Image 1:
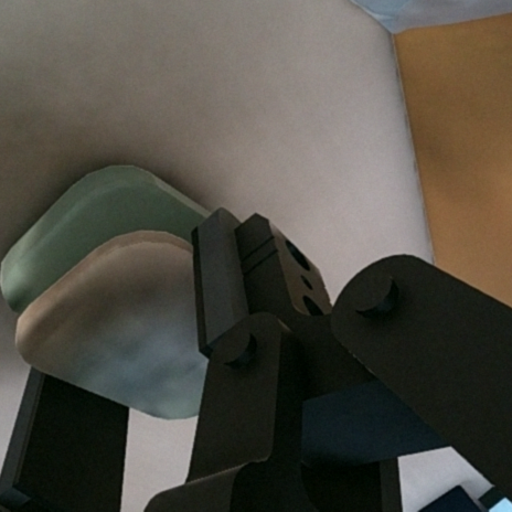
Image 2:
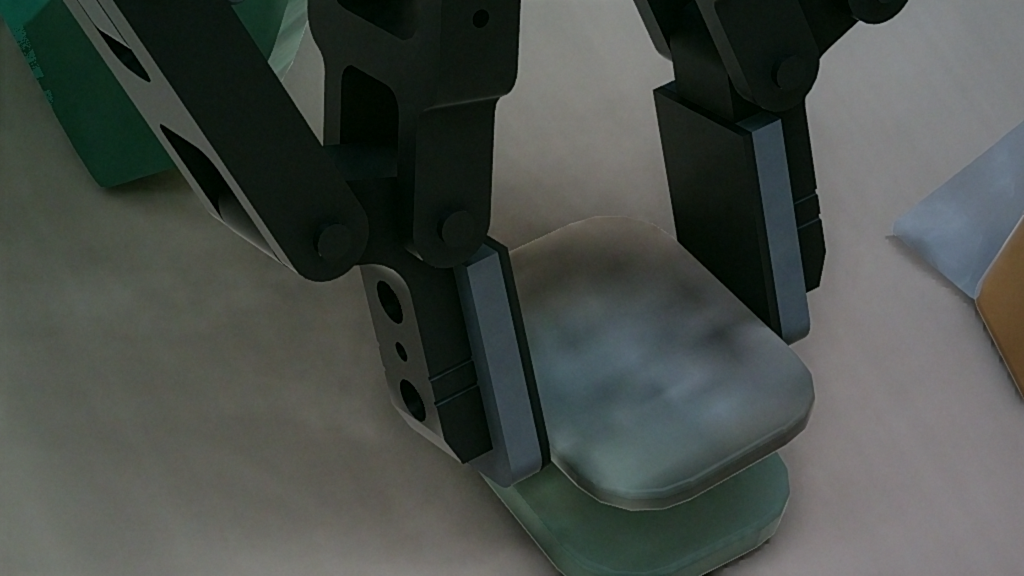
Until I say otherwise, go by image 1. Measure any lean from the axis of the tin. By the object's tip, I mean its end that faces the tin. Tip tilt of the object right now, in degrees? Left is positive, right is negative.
-9°
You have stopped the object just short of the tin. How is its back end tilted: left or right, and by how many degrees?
Left, 9°
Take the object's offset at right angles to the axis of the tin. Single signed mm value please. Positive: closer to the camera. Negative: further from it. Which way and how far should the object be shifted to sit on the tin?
0.7
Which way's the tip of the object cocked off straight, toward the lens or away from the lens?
Away
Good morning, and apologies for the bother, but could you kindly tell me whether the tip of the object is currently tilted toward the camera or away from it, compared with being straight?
Away
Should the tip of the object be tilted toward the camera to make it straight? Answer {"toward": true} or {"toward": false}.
{"toward": true}
